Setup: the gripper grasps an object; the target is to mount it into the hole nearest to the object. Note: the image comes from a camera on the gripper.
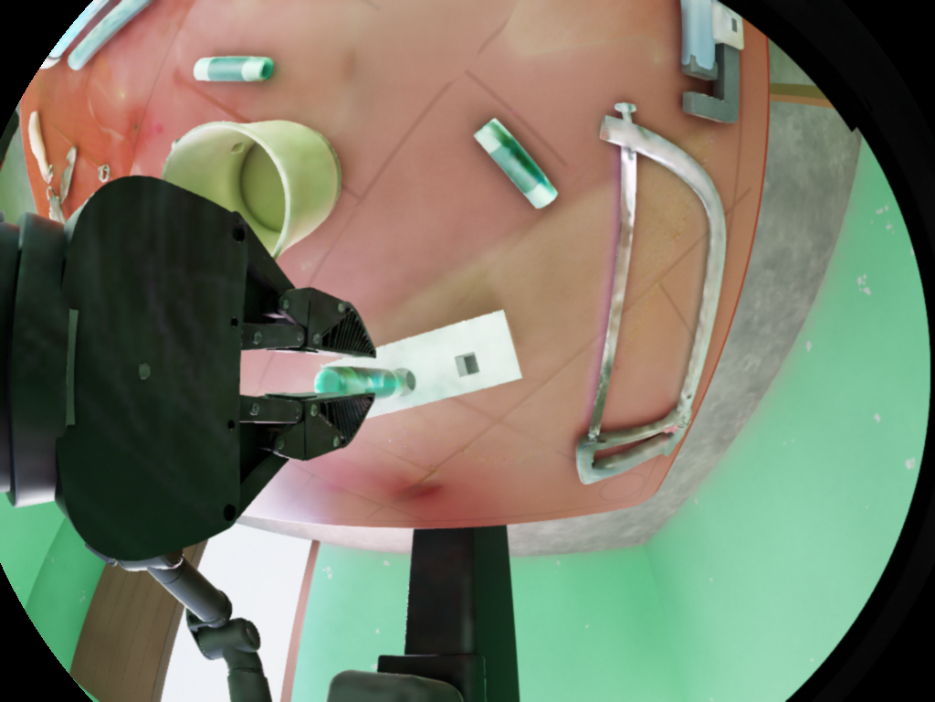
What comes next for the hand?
Swing the object's tail end 2.6° toward the bottom of the picture, pivoting on its leading end. Shift the object 3.8 mm toward the viewer. Then guide it straight in.
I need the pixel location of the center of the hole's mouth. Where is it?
[402, 382]
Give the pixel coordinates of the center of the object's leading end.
[393, 383]
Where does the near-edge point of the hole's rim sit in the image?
[415, 379]
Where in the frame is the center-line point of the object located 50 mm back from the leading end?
[364, 384]
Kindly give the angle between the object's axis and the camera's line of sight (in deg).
20.9°
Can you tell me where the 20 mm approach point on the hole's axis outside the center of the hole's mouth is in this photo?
[392, 383]
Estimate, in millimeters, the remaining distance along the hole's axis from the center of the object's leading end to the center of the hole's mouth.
7.8 mm
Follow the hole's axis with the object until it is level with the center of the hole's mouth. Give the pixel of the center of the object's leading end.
[397, 382]
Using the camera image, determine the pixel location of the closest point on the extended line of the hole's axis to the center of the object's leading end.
[398, 382]
